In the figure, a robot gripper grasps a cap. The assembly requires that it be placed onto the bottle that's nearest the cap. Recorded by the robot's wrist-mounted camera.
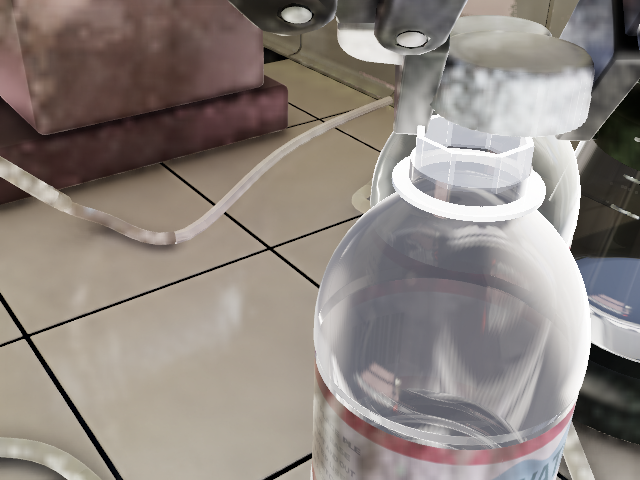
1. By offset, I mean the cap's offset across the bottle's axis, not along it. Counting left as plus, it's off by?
-5.5 mm

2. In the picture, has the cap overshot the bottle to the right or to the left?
It has overshot to the right.

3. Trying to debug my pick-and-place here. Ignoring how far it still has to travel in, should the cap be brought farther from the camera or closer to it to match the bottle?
Farther
